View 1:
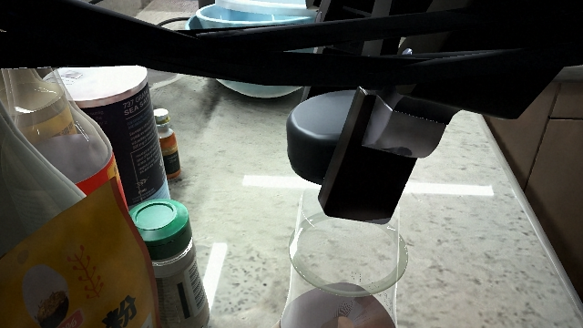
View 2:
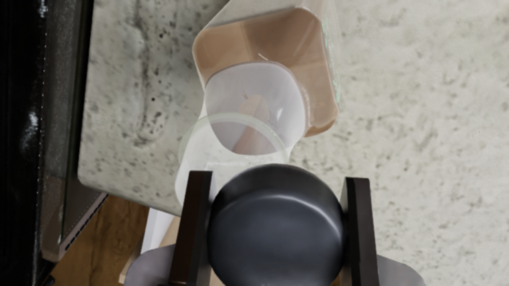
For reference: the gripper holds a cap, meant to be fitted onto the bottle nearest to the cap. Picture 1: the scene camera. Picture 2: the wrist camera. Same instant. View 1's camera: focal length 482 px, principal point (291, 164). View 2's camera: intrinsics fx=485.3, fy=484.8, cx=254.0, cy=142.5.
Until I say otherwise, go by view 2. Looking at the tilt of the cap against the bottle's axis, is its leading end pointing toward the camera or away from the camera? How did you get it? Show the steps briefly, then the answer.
Leading end at (276, 221)
10 mm back along its center line: (275, 240)
If it were straight, that would be at (272, 243)
The difference has a component of 3.2 px toward the camera
At about 2.74 px/mm, that's 3.2 / 2.74 = 1.2 mm
Its tail end leans asin(1.2 / 10) = 7° that way, so its leading end points away from the camera
Answer: Away

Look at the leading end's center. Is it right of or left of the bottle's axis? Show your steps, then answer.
Leading end at (276, 221), bottle at (221, 193)
Gap along the axis ≈ 5.2 mm
Pushed straight on, it lands at (278, 211)
Its miss has a component of 59.6 px right
Scale that way ≈ 3.22 px/mm
Offset = 59.6 / 3.22 = 18.5 mm
Answer: Right

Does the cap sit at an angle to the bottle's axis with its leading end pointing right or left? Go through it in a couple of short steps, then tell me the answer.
Leading end at (276, 221)
10 mm back along its center line: (275, 240)
If it were straight, that would be at (272, 243)
The difference has a component of 2.4 px right
At about 3.54 px/mm, that's 2.4 / 3.54 = 0.7 mm
Its tail end leans asin(0.7 / 10) = 4° that way, so its leading end points left
Answer: Left

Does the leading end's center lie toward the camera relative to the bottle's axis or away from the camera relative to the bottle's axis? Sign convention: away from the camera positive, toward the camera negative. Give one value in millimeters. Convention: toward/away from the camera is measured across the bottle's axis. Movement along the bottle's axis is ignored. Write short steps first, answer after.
View 2: leading end at (276, 221), bottle at (221, 193)
View 1: leading end at (348, 155), bottle at (349, 202)
Let g be the gap along the axis, d the offset away from view 2's camera, and s the offset to the right in view 2
s ≈ 18.5 mm
In view 2 it looks 2.0 mm out along the axis: 0.6 g + 0.8 d - 0.08 s = 2.0
In view 1 it looks -1.5 mm across the axis (right is positive): 0.99 d - 0.1 s = -1.5
Solving: g = 5.3 mm, d = 0.4 mm
Answer: 0.4

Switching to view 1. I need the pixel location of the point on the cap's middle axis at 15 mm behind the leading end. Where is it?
(345, 114)

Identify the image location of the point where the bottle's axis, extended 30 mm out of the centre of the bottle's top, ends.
(356, 116)

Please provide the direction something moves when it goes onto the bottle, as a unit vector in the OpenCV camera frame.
[0.01, 0.83, 0.56]

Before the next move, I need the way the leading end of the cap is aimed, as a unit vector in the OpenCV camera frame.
[0.12, 0.86, 0.50]

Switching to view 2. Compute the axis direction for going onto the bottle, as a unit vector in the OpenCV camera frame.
[0.16, -0.47, 0.87]

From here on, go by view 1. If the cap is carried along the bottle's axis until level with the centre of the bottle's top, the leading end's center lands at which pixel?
(347, 168)

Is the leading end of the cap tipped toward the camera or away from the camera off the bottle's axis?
Toward

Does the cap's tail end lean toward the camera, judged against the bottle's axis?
No
